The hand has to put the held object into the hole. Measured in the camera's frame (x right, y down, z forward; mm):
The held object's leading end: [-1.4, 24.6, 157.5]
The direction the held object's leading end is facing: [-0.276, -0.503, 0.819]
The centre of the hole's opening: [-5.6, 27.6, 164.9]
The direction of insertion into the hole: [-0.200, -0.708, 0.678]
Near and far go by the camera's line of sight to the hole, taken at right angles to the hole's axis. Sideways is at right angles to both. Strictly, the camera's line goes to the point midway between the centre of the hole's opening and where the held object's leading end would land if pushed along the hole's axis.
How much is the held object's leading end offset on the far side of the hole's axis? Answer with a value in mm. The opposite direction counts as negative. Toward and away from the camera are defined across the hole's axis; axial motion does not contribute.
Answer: -7.0

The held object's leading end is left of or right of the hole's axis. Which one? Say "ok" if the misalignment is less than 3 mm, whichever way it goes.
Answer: right

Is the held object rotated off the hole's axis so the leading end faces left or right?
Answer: left

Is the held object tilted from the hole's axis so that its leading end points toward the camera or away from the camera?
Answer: away
